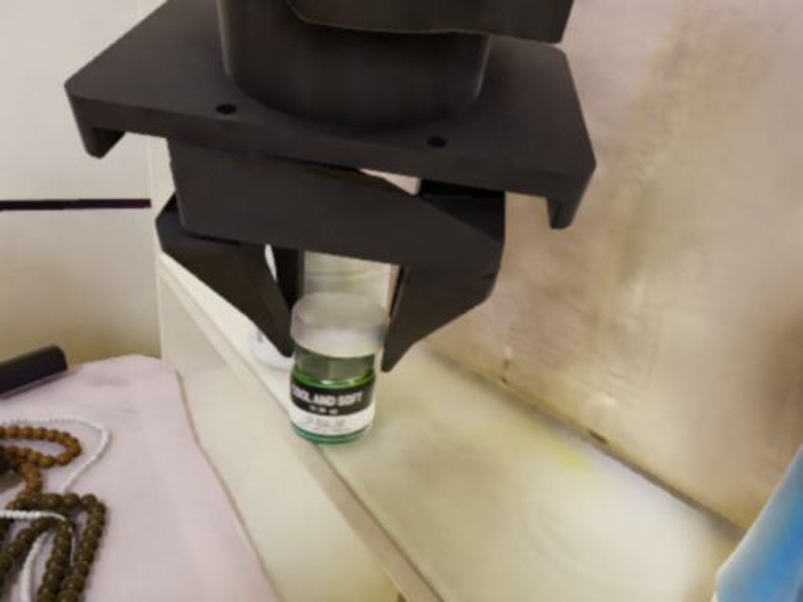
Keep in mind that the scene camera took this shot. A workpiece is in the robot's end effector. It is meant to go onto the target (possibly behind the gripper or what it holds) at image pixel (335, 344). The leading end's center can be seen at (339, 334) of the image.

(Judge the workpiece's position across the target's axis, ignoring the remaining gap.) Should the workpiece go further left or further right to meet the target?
left
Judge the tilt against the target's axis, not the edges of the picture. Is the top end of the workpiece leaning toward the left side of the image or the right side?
Right side
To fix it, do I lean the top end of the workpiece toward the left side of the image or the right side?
Left side
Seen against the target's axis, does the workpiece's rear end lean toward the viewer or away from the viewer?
Toward
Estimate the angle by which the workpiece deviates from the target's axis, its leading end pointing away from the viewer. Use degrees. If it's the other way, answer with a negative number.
5
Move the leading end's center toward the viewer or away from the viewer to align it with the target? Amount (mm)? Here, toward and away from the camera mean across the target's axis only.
Away, 1.3 mm
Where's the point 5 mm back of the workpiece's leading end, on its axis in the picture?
(341, 321)
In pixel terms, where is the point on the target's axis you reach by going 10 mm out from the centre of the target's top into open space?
(336, 317)
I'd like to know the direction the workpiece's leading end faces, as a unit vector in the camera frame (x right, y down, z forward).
[-0.14, 0.92, 0.37]
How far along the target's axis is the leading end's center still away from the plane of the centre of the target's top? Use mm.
4.3 mm
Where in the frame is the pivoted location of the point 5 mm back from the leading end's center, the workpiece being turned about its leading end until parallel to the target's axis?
(340, 320)
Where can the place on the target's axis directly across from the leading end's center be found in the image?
(335, 333)
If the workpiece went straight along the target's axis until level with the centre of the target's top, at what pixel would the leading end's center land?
(338, 346)
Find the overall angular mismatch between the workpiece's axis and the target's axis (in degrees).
5°
